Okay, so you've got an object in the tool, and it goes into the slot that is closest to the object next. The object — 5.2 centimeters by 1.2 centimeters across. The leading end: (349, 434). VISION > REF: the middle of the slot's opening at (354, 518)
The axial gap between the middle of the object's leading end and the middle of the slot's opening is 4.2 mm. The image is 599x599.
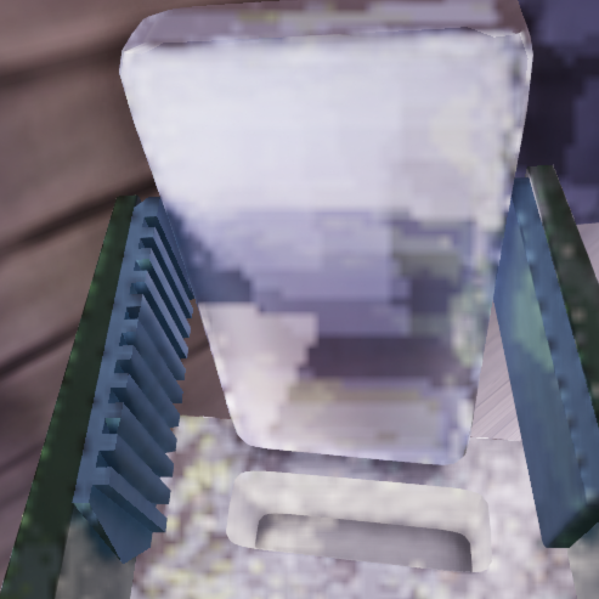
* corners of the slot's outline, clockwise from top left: (235, 467), (488, 491), (494, 577), (222, 545)
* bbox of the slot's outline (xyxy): [222, 467, 494, 577]
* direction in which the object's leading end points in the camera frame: [0.14, 0.71, 0.69]
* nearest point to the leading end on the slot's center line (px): (354, 513)
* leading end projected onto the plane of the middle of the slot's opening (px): (349, 441)
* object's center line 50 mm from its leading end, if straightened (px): (336, 324)
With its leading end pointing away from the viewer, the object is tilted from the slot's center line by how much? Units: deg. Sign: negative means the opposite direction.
-8
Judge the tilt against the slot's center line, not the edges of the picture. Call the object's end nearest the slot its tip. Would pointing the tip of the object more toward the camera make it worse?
Yes
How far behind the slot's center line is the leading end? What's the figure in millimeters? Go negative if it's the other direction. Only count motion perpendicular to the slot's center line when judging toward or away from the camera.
17.4
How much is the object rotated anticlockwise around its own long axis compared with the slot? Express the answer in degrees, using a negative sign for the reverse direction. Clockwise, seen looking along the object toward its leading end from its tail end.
-1
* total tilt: 8°
